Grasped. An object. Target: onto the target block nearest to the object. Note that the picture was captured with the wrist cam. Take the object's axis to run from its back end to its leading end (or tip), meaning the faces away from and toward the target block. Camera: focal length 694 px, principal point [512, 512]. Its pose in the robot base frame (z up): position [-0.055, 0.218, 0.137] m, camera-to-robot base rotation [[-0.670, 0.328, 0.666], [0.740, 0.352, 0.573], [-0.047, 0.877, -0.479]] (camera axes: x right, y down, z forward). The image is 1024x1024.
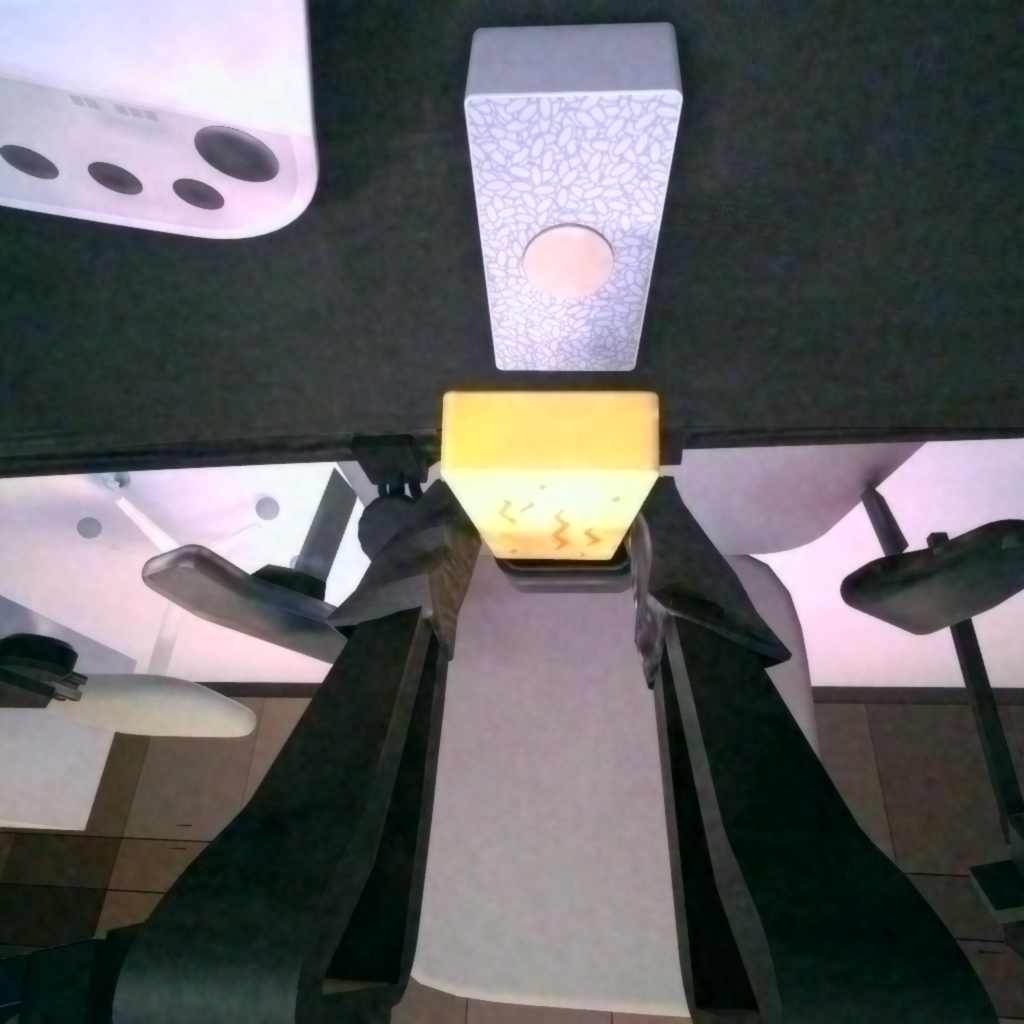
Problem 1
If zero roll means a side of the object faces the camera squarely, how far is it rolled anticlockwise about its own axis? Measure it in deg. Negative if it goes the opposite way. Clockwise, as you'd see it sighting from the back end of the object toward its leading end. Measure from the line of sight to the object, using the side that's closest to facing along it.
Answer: 1
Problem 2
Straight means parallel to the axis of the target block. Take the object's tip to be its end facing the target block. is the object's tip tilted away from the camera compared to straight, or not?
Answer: no
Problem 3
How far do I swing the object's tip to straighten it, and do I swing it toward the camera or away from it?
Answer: 18°, away from the camera
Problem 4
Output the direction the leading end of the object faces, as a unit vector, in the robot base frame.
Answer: [-0.21, -0.22, -0.95]
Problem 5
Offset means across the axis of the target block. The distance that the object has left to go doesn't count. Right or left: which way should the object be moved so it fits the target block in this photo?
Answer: right
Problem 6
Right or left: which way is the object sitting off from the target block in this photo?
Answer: left
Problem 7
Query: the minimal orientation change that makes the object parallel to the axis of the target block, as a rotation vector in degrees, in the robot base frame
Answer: [13, -12, 0]
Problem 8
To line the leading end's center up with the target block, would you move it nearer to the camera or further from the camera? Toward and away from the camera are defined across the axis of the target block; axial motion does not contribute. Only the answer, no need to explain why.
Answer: Further
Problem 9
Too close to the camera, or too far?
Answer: Too close.
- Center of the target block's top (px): [568, 265]
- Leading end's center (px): [551, 468]
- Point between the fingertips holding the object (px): [552, 481]
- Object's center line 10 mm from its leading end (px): [551, 526]
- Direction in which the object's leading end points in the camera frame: [0.02, -0.98, 0.19]
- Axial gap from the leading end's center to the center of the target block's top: 0.0519 m
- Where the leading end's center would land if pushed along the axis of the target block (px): [556, 252]
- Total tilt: 18 deg
